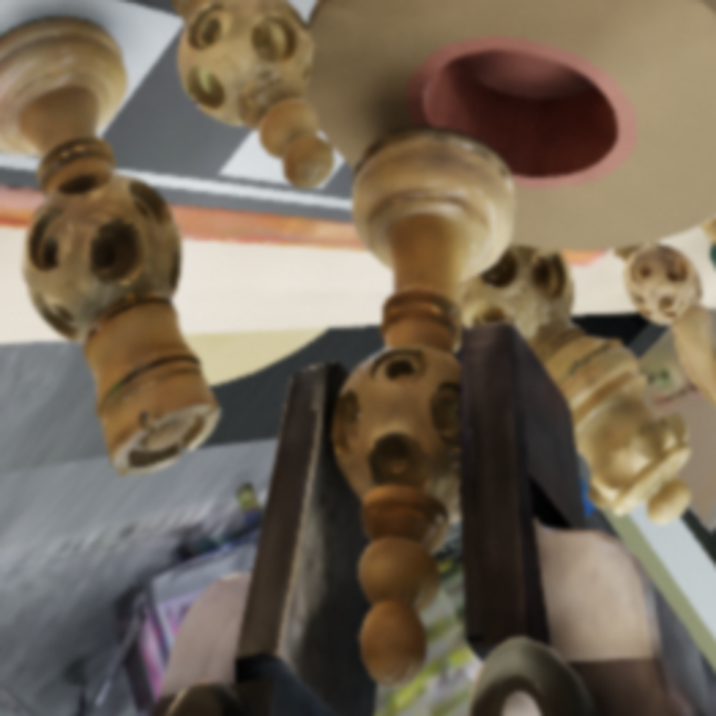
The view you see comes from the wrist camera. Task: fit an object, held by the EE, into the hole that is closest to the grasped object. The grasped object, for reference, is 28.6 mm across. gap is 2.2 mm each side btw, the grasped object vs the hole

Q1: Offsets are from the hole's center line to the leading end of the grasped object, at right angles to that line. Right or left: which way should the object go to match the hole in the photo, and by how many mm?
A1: Right, 12 mm
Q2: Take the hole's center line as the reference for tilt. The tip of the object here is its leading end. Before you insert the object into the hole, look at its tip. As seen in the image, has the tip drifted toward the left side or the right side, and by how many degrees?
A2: The left side, 6 degrees
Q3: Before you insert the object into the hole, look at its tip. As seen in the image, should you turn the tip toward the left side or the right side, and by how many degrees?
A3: The right side, 6 degrees
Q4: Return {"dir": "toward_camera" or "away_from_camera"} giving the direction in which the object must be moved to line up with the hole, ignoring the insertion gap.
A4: {"dir": "toward_camera"}
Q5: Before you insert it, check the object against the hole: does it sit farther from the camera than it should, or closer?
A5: Farther
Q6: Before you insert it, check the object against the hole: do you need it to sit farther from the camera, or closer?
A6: Closer
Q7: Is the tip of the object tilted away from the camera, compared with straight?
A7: Yes
